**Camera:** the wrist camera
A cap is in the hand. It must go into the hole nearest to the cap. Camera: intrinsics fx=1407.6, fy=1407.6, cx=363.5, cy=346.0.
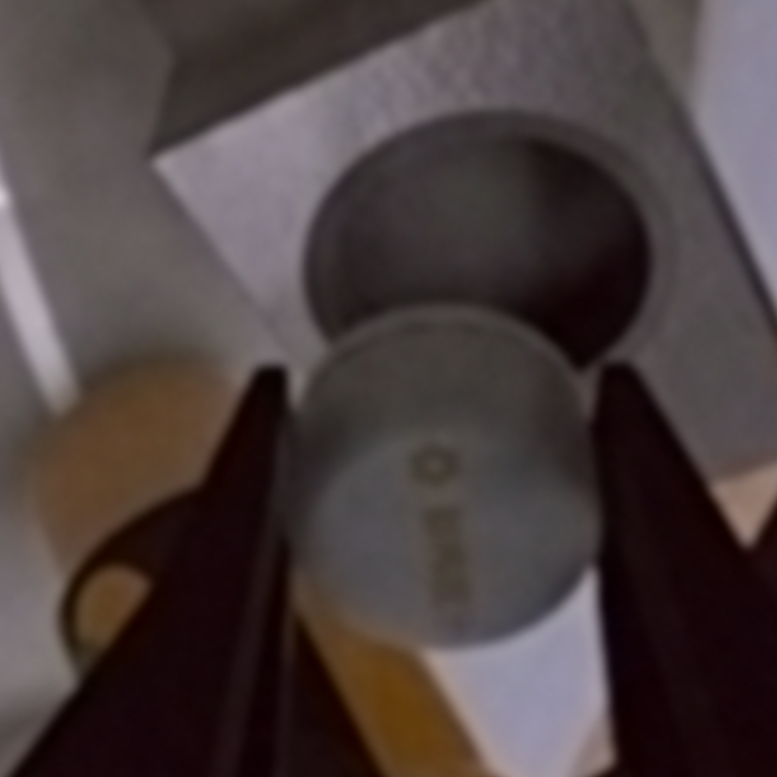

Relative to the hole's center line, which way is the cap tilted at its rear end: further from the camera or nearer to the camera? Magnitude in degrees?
Nearer, 6°
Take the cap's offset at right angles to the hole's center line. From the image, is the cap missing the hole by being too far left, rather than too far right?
Yes
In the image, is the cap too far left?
Yes
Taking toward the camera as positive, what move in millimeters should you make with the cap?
8 mm
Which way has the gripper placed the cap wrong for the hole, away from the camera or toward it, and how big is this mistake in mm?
Away from the camera, 8 mm.
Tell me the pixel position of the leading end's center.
(439, 427)
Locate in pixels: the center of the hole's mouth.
(488, 275)
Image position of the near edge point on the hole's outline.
(484, 133)
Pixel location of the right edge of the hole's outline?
(653, 266)
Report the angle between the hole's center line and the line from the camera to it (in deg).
36°
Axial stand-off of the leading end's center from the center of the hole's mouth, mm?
16 mm
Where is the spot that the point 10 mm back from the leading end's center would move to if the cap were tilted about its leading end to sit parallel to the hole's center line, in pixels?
(441, 492)
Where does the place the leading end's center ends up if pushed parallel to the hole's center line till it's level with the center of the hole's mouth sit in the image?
(437, 333)
